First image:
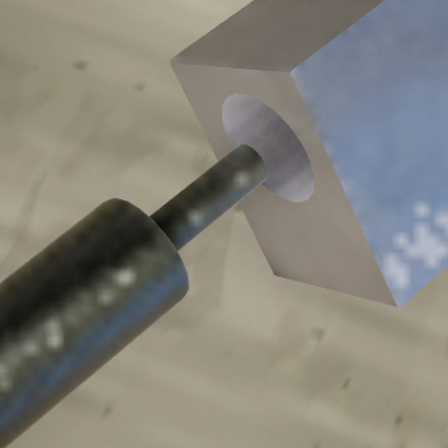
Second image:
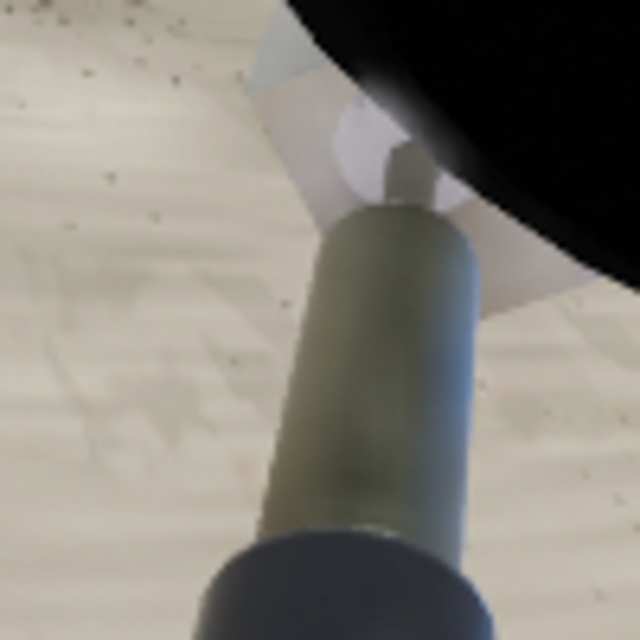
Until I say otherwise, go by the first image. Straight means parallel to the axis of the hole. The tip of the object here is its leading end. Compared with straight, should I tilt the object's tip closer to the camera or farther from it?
Farther from the camera.
